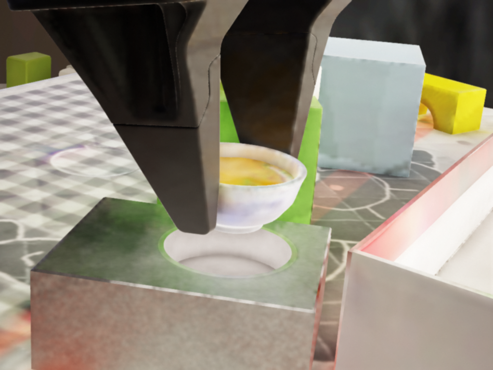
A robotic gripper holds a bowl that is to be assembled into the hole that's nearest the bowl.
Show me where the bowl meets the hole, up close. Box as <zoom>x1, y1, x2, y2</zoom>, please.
<zoom>120, 120, 370, 370</zoom>
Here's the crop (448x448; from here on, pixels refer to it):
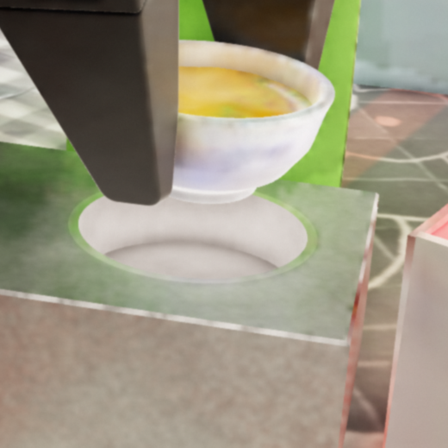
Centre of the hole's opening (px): (193, 227)
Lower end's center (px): (201, 182)
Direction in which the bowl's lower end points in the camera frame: [-0.09, 0.94, 0.34]
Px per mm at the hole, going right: 5.9
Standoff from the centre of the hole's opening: 6 mm
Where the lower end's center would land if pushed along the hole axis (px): (199, 212)
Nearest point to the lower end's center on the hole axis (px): (195, 196)
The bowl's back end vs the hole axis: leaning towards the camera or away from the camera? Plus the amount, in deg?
0°
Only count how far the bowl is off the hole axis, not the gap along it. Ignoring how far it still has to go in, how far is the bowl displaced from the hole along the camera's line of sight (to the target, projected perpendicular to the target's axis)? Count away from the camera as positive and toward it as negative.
+6 mm
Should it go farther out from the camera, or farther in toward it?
Farther in toward the camera, 6 mm.
